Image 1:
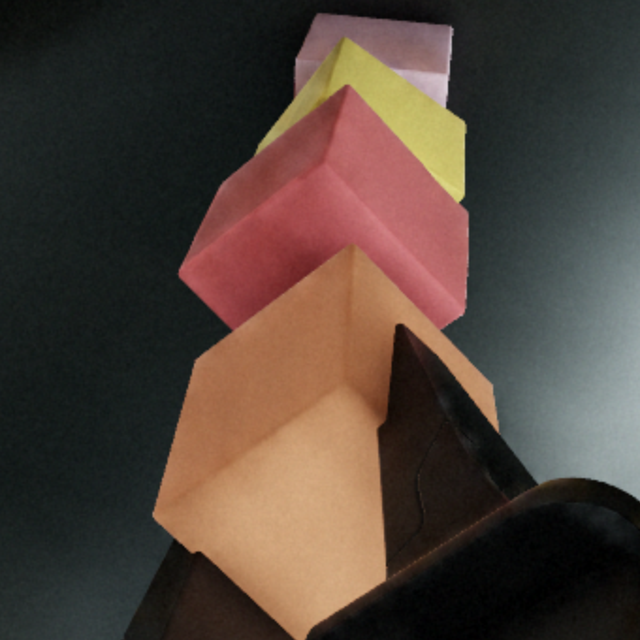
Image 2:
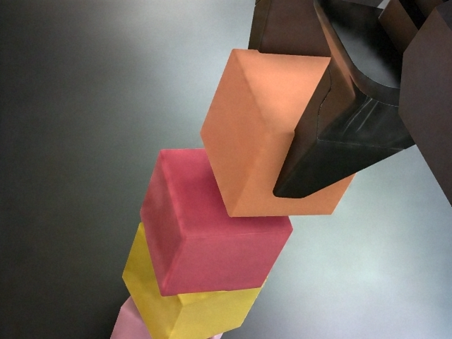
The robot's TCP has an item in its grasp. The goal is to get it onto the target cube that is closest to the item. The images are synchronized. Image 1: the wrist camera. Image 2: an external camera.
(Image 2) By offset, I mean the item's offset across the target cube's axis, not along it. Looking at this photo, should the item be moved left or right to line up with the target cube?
It should be moved left.
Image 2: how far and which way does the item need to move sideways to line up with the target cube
8.9 mm left
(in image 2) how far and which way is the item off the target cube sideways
8.9 mm right
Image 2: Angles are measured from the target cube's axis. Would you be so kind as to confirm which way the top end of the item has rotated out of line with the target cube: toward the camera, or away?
Away
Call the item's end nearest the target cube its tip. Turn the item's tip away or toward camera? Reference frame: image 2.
away
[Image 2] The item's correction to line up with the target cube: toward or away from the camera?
Toward
